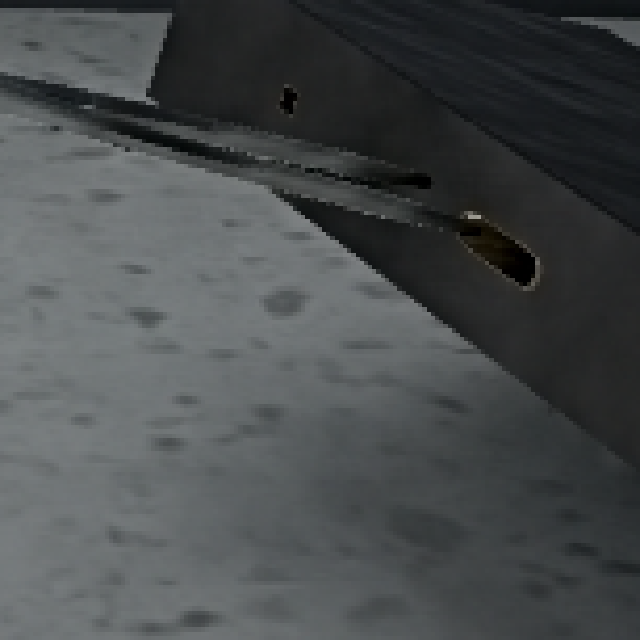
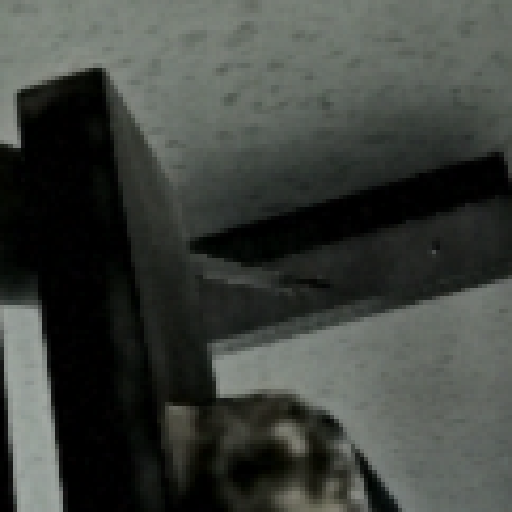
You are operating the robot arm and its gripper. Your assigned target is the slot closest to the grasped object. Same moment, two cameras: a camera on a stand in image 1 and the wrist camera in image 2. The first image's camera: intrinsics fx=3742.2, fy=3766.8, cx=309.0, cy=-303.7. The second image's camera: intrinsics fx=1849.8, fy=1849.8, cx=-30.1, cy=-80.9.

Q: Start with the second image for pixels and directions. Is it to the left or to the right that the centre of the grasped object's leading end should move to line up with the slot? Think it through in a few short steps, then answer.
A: Leading end at (312, 288), slot at (298, 285)
Gap along the axis ≈ 2.2 mm
Pushed straight in, it lands at (313, 289)
Its miss has a component of 15.0 px to the right
Scale that way ≈ 5.62 px/mm
Offset = 15.0 / 5.62 = 2.7 mm
=> left
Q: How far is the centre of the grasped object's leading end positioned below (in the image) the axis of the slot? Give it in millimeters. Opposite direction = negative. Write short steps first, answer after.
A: Leading end at (312, 288), slot at (298, 285)
Gap along the axis ≈ 2.2 mm
Pushed straight in, it lands at (313, 289)
Its miss has a component of 4.1 px toward the bottom of the picture
Scale that way ≈ 5.67 px/mm
Offset = 4.1 / 5.67 = 0.7 mm
=> +0.7
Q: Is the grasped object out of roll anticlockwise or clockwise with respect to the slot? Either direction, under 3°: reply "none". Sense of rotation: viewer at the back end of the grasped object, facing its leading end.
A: clockwise
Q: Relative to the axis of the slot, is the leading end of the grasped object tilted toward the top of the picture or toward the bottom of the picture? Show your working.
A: Leading end at (312, 288)
50 mm back along its center line: (271, 280)
If it were straight, that would be at (271, 261)
The difference has a component of 18.9 px toward the bottom of the picture
At about 6.63 px/mm, that's 18.9 / 6.63 = 2.9 mm
Its back end leans asin(2.9 / 50) = 3° that way, so its leading end points toward the top of the picture
=> up
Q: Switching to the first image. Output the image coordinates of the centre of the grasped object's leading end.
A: (452, 205)
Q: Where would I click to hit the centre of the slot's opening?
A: (497, 249)
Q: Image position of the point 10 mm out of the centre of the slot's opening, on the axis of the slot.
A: (351, 223)
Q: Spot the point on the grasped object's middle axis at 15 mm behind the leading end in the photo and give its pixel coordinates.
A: (236, 151)
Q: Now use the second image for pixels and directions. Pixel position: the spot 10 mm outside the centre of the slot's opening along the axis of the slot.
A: (290, 280)
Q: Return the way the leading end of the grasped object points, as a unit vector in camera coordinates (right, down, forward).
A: [0.30, 0.21, 0.93]
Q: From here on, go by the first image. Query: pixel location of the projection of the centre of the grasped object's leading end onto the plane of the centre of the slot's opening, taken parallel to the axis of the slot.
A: (483, 211)
